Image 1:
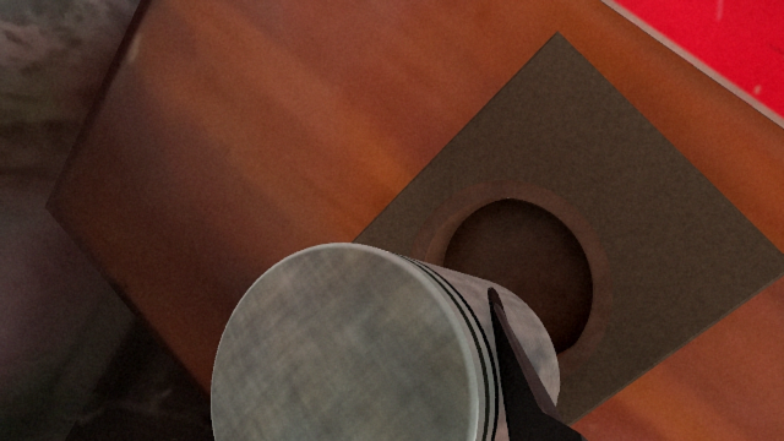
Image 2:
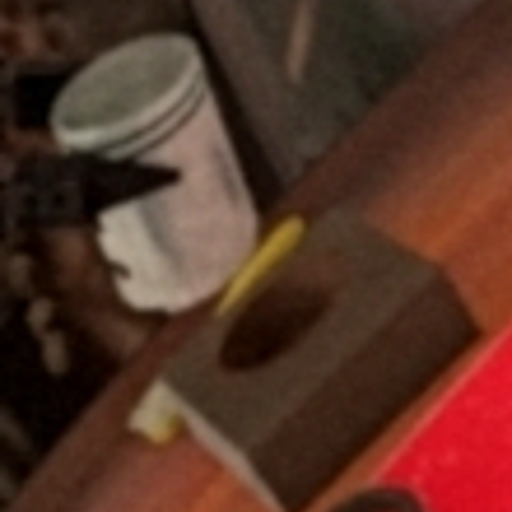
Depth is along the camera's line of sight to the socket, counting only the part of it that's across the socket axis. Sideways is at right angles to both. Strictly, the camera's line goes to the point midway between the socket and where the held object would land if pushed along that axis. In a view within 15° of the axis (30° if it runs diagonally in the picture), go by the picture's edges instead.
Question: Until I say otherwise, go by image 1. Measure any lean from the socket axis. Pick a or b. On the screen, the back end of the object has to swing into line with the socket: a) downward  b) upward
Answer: a

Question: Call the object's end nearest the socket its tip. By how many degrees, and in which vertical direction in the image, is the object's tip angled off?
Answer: 9° down

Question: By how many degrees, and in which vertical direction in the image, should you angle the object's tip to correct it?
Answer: 9° up

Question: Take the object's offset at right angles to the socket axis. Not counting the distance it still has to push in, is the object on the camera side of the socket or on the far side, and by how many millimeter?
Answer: On the far side, 13.3 mm.

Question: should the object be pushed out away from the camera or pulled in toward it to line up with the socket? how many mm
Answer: pulled in toward the camera, 13.3 mm

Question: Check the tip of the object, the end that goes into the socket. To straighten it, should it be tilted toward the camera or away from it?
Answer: Toward the camera

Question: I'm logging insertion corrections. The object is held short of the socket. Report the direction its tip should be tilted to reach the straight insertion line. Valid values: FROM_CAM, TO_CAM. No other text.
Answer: TO_CAM

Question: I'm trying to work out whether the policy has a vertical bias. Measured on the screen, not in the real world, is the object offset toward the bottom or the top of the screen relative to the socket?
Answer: Bottom
